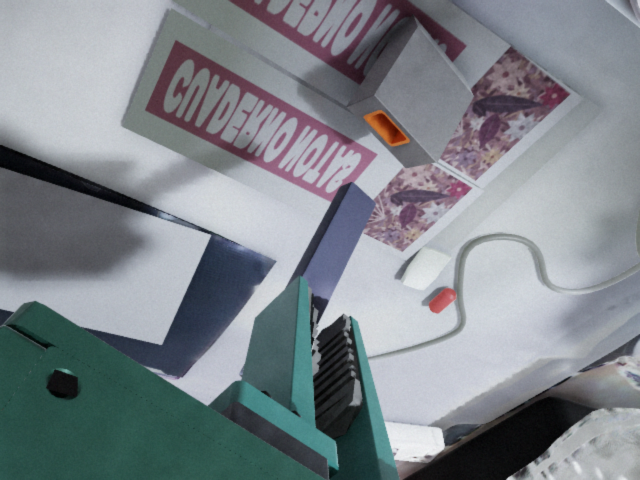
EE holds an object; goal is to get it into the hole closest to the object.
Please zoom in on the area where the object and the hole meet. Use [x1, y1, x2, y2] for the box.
[250, 50, 520, 320]
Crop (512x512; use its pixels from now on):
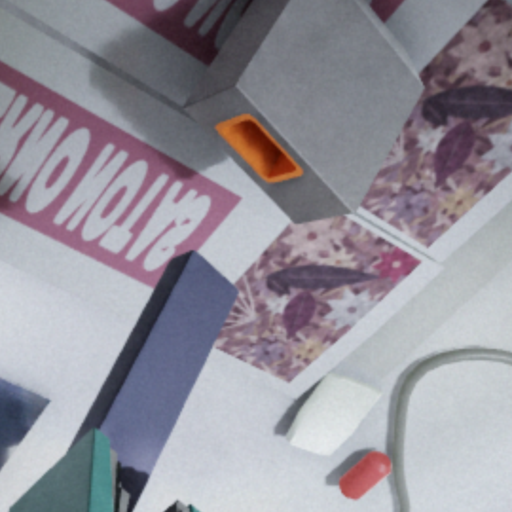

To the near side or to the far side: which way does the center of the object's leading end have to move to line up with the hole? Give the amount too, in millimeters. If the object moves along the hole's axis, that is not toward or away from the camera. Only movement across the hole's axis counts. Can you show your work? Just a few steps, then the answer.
Leading end at [205, 274], hole at [259, 149]
Gap along the axis ≈ 37.2 mm
Pushed straight in, it lands at [277, 155]
Its miss has a component of 4.7 px to the near side
Scale that way ≈ 2.3 px/mm
Offset = 4.7 / 2.3 = 2.0 mm
Answer: 2.0 mm to the far side

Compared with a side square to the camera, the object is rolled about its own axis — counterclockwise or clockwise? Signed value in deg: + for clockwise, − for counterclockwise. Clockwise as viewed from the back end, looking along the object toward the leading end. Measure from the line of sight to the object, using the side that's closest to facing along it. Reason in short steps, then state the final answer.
Across its leading end, its midline runs from [181, 252] to [228, 295]
Square to the camera, that would run from [174, 258] to [236, 289]
So it's rolled about 26° clockwise
Answer: +26

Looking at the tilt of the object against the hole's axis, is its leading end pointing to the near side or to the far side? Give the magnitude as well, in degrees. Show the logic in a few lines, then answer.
Leading end at [205, 274]
30 mm back along its center line: [152, 377]
If it were straight, that would be at [141, 380]
The difference has a component of 5.9 px to the near side
At about 1.36 px/mm, that's 5.9 / 1.36 = 4.3 mm
Its back end leans asin(4.3 / 30) = 8° that way, so its leading end points to the far side
Answer: 8° to the far side

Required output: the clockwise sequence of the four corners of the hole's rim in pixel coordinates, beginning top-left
[219, 129], [250, 118], [299, 170], [266, 179]

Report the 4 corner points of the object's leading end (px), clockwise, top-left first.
[168, 257], [194, 246], [242, 290], [215, 299]

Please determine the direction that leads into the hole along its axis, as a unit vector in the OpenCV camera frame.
[0.50, -0.81, 0.31]

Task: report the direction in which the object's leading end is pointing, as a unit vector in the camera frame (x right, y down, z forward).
[0.42, -0.79, 0.44]
